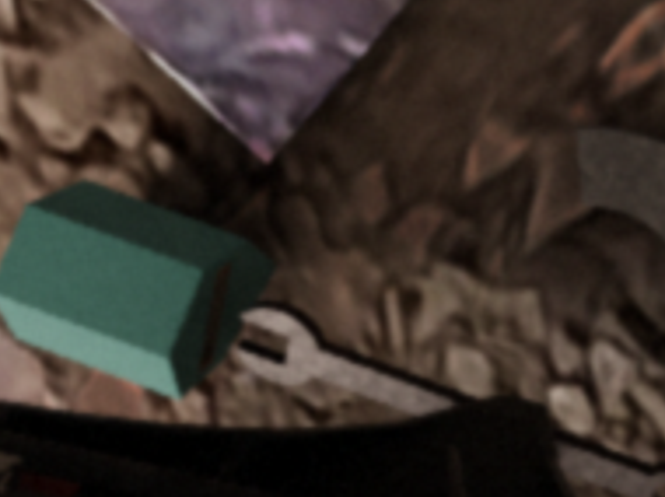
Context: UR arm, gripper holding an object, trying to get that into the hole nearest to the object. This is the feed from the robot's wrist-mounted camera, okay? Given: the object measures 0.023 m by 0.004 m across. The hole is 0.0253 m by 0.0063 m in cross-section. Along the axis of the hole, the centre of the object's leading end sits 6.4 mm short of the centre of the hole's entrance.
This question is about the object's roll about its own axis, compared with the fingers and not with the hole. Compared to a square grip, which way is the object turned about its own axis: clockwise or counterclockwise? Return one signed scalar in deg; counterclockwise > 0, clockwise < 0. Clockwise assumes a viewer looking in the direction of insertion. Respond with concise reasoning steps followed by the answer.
Across its leading end, its midline runs from (238, 349) to (243, 306)
Square in the fingers, that would run from (236, 352) to (246, 303)
So it's rolled about 10° counterclockwise
Answer: 10

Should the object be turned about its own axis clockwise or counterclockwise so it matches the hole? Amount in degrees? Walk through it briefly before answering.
Across its leading end, its midline runs from (238, 349) to (243, 306)
Matched to the hole, that would run from (235, 352) to (246, 303)
So it's rolled about 11° counterclockwise
Answer: 11° clockwise

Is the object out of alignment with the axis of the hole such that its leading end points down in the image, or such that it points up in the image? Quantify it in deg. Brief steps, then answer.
Leading end at (241, 328)
50 mm back along its center line: (429, 400)
If it were straight, that would be at (429, 399)
The difference has a component of 0.8 px down in the image
At about 4.12 px/mm, that's 0.8 / 4.12 = 0.2 mm
Its rear end leans asin(0.2 / 50) = 0° that way
Answer: 0°

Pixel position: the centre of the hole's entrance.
(214, 319)

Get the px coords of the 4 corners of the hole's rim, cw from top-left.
(216, 280), (229, 270), (212, 355), (200, 367)

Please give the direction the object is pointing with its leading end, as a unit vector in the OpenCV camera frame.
[-0.94, -0.35, 0.02]

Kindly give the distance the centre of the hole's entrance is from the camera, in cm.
22.7 cm

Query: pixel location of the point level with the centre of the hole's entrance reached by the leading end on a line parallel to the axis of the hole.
(217, 319)
